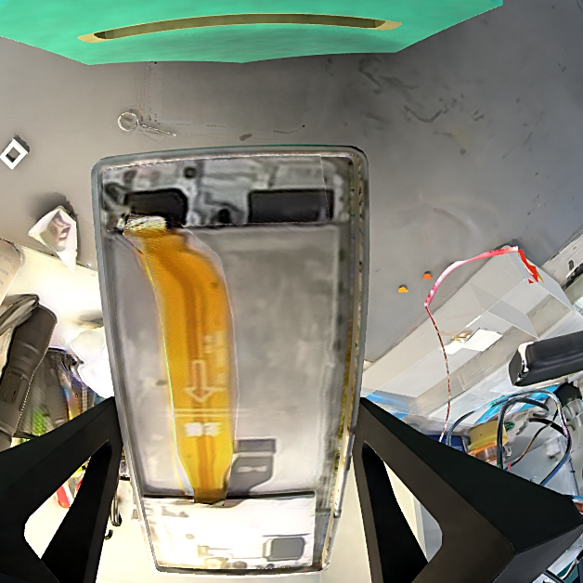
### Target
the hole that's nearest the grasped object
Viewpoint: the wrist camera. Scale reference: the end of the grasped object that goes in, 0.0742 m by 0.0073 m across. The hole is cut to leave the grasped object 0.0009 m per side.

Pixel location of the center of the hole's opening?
(238, 19)

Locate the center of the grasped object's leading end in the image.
(227, 145)

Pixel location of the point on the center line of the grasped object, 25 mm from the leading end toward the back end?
(231, 239)

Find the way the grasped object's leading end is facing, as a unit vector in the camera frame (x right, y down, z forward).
[-0.04, -0.97, -0.23]

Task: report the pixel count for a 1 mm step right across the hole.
3.9

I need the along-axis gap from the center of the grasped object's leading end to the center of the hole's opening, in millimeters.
34

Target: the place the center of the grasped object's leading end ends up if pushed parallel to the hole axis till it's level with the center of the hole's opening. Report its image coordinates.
(220, 20)

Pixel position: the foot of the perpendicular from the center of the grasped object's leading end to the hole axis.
(245, 144)

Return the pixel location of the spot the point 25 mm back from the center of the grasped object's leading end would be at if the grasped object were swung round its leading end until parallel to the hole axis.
(231, 236)

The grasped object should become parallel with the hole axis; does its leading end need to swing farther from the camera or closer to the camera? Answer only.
closer

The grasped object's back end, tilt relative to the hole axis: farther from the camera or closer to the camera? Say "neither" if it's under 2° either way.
closer

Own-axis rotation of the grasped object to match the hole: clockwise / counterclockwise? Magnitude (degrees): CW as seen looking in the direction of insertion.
1° counterclockwise

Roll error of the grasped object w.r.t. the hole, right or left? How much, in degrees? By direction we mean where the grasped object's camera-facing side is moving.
1° right

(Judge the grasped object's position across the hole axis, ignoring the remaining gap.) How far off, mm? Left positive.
5 mm

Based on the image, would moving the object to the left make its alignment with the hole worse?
Yes

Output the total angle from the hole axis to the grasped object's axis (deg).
10
